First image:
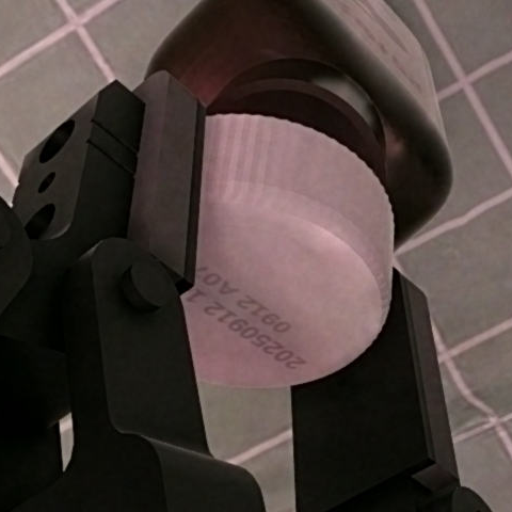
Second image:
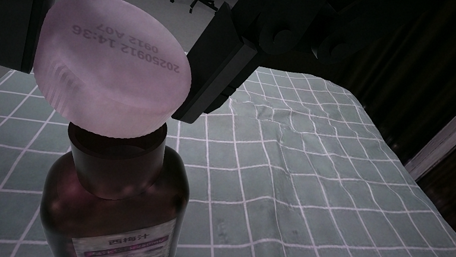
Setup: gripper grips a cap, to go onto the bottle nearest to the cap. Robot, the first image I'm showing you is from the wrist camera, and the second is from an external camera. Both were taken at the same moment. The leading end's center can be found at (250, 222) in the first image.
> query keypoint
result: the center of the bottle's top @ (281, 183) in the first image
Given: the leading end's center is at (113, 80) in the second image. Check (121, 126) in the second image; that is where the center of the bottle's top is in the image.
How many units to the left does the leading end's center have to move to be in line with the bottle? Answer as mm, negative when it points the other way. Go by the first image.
-2.5

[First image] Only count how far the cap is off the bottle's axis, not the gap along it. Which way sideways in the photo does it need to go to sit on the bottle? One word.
right

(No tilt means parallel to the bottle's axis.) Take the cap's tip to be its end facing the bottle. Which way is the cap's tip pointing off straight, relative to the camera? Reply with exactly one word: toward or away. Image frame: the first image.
toward

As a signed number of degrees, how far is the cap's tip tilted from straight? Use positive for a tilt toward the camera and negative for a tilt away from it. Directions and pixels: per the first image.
+26°
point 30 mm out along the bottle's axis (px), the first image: (261, 243)
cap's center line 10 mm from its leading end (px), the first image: (242, 274)
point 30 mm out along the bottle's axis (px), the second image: (119, 52)
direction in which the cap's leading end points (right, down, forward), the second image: [-0.62, 0.46, 0.64]
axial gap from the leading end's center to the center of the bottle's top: 21.0 mm
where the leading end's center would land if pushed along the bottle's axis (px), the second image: (115, 129)
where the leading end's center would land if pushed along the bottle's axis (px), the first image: (265, 182)

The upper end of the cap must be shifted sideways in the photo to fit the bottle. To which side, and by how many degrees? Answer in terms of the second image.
Left, 19°

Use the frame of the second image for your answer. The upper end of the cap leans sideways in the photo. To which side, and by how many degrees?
Right, 19°
